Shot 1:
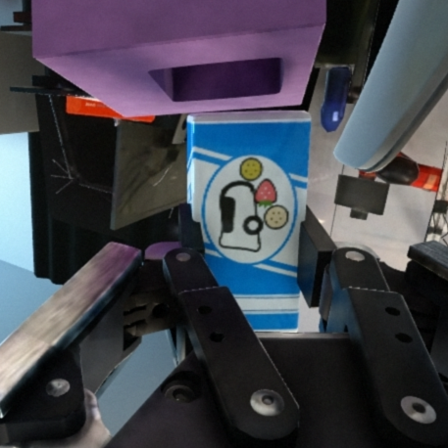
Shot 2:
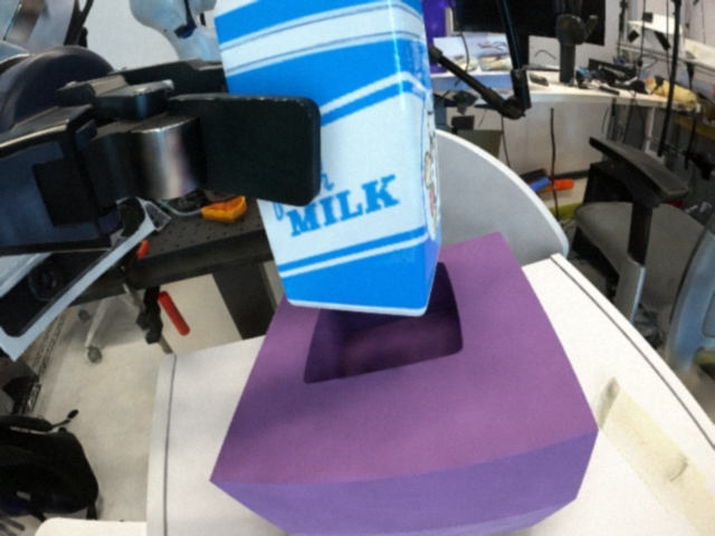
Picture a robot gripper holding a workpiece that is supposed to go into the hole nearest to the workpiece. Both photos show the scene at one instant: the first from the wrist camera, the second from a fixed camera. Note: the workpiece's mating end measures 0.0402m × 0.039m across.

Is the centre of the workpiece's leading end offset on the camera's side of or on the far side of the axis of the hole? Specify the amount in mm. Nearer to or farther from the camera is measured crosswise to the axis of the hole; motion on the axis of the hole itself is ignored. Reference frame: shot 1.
0.2 mm to the camera's side

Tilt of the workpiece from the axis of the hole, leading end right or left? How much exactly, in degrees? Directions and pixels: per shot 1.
1.4° right

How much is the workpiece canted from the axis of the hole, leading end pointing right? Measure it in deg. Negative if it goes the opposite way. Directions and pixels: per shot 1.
1.4
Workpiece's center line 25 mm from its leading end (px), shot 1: [240, 180]
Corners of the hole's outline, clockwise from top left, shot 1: [145, 69], [286, 55], [281, 94], [173, 102]
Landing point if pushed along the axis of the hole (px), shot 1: [242, 81]
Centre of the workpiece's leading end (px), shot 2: [371, 272]

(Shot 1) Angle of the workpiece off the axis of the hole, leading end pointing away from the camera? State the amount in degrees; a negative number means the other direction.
-13.2

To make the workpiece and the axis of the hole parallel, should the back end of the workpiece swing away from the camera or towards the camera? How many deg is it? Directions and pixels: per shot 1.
13.2° towards

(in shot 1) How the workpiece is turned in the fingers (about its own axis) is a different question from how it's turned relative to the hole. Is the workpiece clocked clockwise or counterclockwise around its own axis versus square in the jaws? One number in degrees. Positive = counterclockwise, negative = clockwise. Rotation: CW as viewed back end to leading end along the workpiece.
0.2
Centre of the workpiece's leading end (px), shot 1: [242, 112]
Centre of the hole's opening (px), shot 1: [220, 83]
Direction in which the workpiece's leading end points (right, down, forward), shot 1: [-0.03, -0.97, -0.26]

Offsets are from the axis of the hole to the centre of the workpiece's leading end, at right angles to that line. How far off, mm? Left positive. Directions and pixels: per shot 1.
-7.8 mm

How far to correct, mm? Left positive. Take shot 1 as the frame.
7.8 mm
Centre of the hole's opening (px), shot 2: [381, 316]
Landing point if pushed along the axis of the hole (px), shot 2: [382, 300]
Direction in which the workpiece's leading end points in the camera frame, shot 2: [0.15, 0.83, 0.54]

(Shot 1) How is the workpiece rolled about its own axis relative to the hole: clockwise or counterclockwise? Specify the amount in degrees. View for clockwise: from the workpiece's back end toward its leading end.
13.0° clockwise

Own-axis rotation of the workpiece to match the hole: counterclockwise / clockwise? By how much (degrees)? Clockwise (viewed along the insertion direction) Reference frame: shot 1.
13.0° counterclockwise
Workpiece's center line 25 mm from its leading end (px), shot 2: [359, 195]
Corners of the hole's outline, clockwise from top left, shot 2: [324, 292], [445, 258], [467, 350], [299, 385]

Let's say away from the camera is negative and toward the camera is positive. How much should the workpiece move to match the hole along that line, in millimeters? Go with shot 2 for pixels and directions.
+7.5 mm

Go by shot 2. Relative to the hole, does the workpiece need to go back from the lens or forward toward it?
Forward toward the lens, 7.5 mm.
